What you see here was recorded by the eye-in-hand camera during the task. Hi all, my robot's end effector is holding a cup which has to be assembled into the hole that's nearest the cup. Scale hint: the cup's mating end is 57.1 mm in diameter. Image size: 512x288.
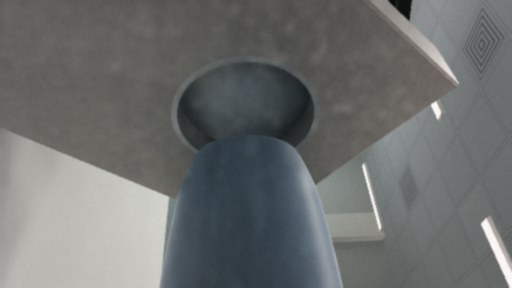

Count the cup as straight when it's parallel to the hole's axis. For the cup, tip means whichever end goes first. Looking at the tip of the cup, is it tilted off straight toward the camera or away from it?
Toward

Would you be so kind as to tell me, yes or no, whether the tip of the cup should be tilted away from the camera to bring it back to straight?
Yes

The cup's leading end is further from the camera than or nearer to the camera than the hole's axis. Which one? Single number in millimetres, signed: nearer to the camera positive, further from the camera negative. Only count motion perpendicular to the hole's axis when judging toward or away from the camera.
-14.2

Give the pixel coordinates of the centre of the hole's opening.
[246, 119]

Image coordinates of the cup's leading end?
[246, 159]

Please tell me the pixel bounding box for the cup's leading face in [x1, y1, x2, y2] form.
[194, 133, 298, 180]

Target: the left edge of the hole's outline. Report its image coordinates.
[177, 121]

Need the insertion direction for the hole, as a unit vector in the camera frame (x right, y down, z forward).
[-0.05, -0.72, 0.69]

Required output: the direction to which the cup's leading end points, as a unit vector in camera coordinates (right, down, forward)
[-0.04, -0.88, 0.48]

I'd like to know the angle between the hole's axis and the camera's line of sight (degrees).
42.6

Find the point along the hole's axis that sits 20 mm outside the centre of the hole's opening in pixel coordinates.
[247, 151]

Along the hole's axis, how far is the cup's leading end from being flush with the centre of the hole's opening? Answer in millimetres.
11.8 mm

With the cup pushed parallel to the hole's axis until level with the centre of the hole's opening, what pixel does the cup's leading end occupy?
[246, 141]

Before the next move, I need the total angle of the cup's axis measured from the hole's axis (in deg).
15.3
